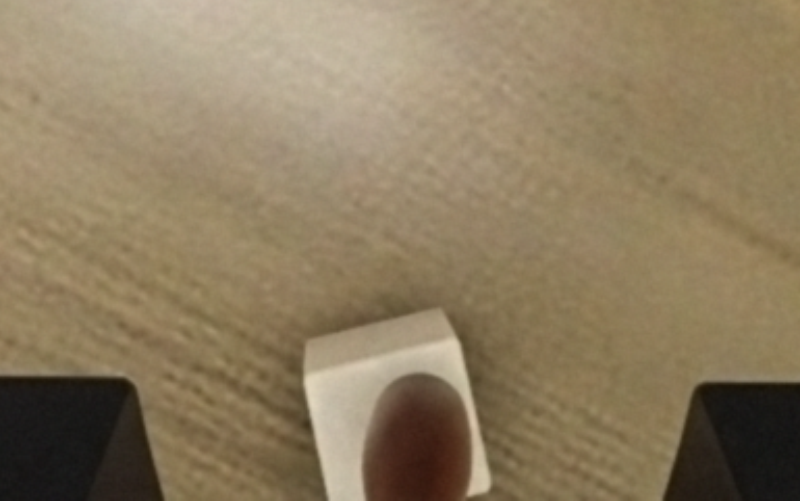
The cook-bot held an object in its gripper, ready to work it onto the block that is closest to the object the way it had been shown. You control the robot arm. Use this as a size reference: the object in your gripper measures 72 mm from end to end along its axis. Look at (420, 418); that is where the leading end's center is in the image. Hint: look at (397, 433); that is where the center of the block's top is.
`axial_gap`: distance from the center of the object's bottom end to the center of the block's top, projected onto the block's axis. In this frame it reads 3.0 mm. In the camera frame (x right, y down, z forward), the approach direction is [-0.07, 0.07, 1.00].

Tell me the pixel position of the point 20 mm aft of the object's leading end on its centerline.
(419, 462)
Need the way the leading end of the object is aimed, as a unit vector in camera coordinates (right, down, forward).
[0.03, 0.01, 1.00]
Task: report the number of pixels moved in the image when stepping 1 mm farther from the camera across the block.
5.5
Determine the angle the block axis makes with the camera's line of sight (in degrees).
18
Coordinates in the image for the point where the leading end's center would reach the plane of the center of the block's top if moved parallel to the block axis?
(418, 413)
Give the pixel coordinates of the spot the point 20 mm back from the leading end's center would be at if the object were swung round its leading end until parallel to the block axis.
(430, 456)
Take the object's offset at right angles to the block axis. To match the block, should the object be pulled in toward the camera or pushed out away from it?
Pushed out
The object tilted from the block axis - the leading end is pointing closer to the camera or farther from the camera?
Closer
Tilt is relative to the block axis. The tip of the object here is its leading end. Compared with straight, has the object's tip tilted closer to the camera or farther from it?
Closer to the camera.
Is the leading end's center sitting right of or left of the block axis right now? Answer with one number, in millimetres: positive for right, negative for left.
5
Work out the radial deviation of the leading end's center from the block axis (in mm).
5
